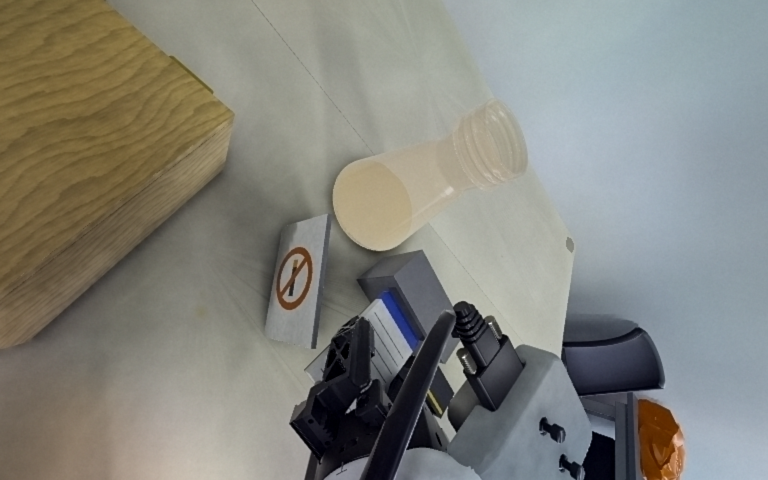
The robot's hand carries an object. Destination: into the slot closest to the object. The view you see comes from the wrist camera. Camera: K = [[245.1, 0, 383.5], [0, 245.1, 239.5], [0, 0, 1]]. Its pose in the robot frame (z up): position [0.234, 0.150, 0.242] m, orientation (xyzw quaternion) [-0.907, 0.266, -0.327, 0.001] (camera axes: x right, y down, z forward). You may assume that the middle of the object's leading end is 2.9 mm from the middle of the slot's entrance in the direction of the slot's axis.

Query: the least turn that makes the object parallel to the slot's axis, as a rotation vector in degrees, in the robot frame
[0, -1, -1]

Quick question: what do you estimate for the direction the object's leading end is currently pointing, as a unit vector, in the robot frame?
[1.00, 0.02, -0.02]

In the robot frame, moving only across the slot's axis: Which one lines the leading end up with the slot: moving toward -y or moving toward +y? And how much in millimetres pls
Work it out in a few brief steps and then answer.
Move to the right ≈ 3.0 mm, along [0.00, -0.85, 0.52]
Move away from the viewer ≈ -2.5 mm, along [0.00, -0.52, -0.85]
y: 3.0 × -0.85 + -2.5 × -0.52 = -1.2 mm
So: -y, 1.2 mm

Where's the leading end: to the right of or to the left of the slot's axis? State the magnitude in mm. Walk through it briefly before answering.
Leading end at x=402, y=315, slot at x=407, y=314
Gap along the axis ≈ 2.9 mm
Pushed straight in, it lands at x=404, y=313
Its miss has a component of 3.4 px to the left
Scale that way ≈ 1.14 px/mm
Offset = 3.4 / 1.14 = 3.0 mm
So: Left, 3.0 mm

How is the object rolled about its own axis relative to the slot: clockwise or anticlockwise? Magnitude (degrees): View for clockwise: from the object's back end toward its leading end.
Clockwise, 1°

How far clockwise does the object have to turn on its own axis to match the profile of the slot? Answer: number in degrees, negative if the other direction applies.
-1

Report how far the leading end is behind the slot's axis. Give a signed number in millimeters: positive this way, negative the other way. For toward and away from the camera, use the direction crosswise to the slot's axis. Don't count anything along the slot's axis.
2.5
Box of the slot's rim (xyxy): [387, 287, 427, 342]
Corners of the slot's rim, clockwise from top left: x=387, y=287, x=395, y=287, x=427, y=342, x=418, y=340
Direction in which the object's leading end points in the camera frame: [0.62, -0.49, 0.61]
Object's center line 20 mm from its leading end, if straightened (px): x=388, y=331
